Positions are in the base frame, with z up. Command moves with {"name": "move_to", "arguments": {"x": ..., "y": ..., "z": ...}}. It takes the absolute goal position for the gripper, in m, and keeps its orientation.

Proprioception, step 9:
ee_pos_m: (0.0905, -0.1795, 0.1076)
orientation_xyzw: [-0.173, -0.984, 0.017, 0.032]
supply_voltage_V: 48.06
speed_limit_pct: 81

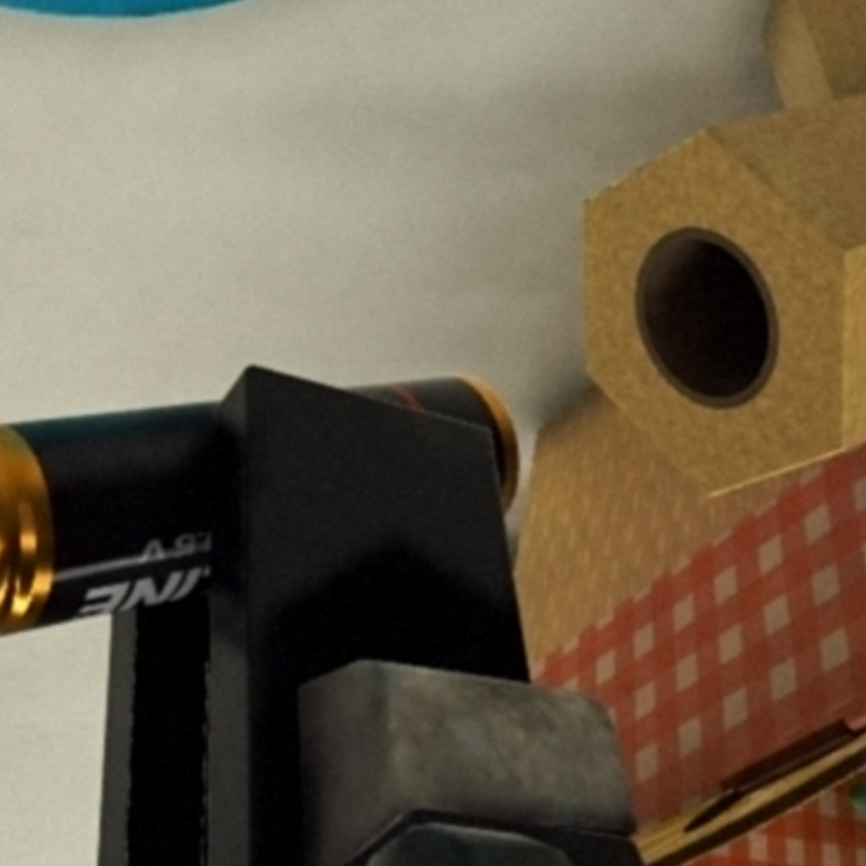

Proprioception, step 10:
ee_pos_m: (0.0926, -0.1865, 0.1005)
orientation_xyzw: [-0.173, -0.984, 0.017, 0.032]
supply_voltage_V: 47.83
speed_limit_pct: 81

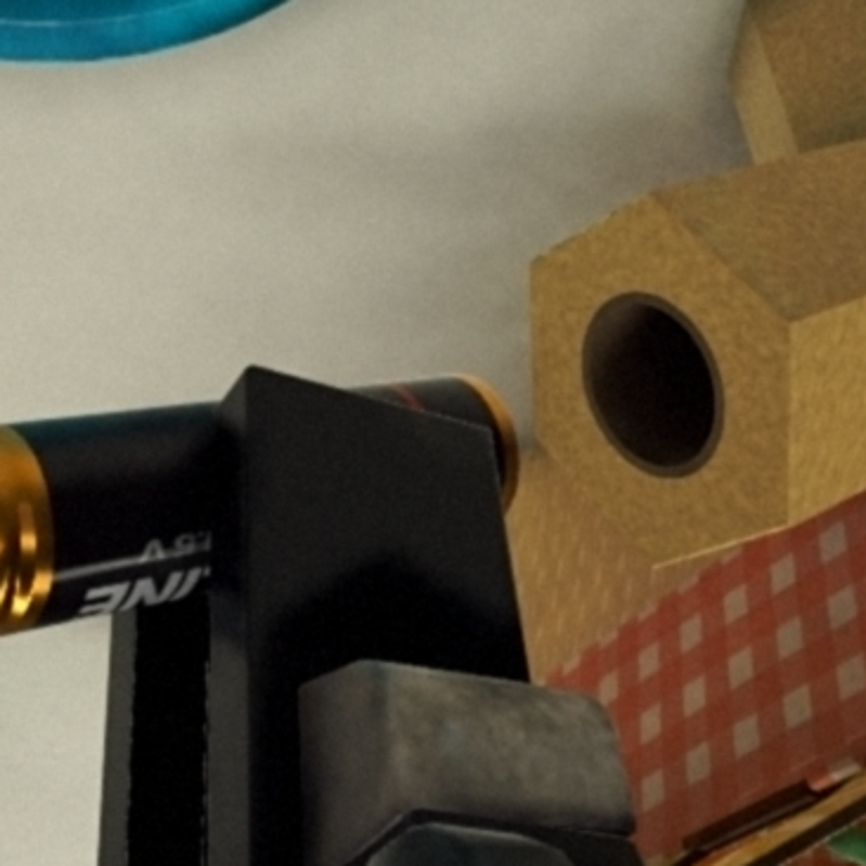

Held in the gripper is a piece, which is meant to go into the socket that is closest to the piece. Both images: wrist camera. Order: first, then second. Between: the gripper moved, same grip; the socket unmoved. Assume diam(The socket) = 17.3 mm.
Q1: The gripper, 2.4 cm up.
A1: {"name": "move_to", "arguments": {"x": 0.0926, "y": -0.1865, "z": 0.1245}}

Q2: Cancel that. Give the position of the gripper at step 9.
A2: (0.0905, -0.1795, 0.1076)
